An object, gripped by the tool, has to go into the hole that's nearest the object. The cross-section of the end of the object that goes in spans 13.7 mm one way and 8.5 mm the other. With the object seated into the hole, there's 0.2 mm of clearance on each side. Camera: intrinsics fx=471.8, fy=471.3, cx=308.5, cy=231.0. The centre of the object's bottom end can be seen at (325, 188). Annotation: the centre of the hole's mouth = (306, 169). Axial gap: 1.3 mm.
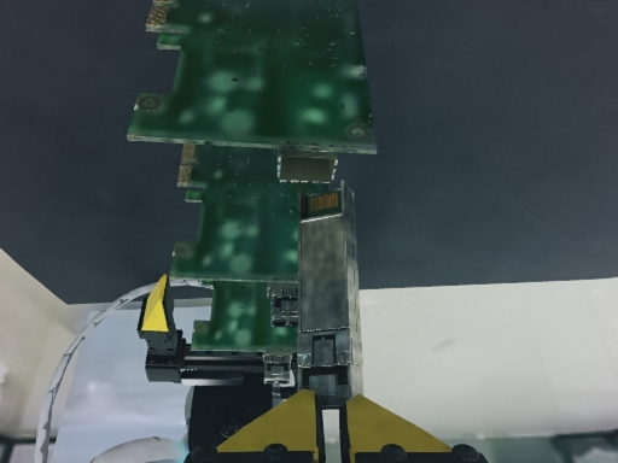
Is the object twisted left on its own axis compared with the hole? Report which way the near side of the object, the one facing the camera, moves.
Yes

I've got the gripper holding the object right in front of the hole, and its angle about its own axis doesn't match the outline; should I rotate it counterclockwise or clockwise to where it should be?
Rotate it 30° clockwise.

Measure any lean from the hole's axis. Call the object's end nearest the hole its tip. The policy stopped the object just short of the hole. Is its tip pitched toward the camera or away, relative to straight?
Its tip is pitched toward the camera.

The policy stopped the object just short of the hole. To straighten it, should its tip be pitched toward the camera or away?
Its tip should be pitched away from the camera.

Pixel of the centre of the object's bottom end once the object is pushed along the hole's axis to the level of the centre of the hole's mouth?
(325, 185)

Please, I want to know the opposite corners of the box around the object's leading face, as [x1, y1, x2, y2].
[296, 177, 354, 199]

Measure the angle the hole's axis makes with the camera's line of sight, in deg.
49

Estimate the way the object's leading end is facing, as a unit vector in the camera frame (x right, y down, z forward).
[-0.01, -0.93, 0.38]

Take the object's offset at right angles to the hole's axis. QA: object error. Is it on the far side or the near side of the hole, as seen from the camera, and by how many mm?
Far side, 7.0 mm

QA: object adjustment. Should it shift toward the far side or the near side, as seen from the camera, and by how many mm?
Near side, 7.0 mm

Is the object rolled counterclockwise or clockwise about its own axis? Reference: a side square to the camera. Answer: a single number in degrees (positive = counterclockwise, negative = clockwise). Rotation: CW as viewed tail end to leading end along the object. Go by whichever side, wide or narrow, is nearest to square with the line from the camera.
21

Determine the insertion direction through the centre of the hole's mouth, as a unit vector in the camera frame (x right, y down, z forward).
[-0.02, -0.84, 0.55]

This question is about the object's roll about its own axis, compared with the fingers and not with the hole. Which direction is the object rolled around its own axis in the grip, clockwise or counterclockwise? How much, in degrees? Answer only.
23° counterclockwise

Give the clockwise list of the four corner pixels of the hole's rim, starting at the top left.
(281, 155), (335, 158), (330, 182), (279, 179)
